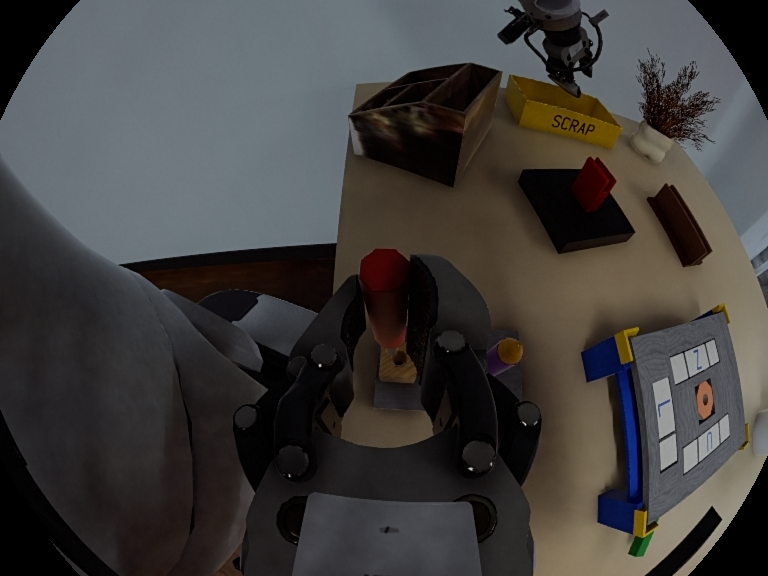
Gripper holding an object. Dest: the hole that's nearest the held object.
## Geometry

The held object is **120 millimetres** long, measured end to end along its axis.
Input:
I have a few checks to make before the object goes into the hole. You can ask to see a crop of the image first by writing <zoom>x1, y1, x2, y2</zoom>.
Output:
<zoom>340, 300, 440, 400</zoom>
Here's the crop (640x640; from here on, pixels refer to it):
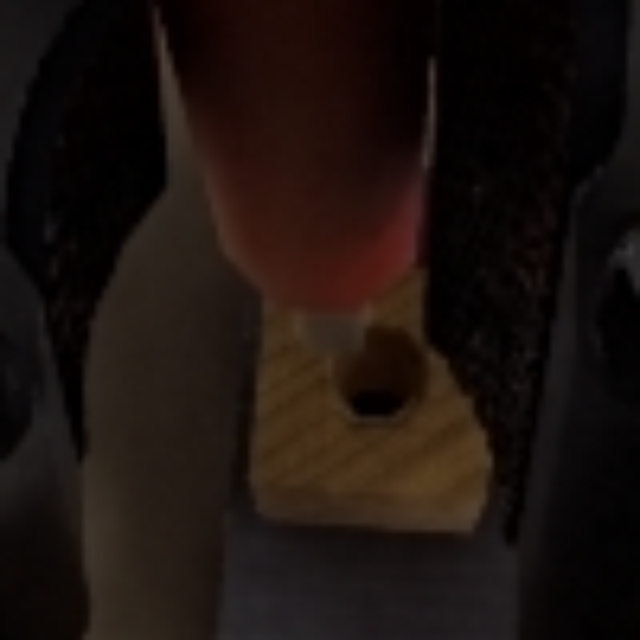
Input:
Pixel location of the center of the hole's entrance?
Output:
(375, 376)
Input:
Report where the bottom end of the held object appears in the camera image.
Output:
(331, 322)
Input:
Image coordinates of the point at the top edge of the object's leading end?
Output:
(330, 286)
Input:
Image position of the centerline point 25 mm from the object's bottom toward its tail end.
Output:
(325, 264)
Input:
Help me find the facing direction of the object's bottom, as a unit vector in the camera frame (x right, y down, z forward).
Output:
[0.05, 0.44, 0.90]
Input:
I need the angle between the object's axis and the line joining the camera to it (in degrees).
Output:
14°
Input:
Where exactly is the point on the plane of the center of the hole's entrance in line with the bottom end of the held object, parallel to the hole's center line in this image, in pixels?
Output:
(334, 365)
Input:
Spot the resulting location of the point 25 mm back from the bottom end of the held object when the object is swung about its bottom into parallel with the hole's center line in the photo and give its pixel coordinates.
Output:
(327, 264)
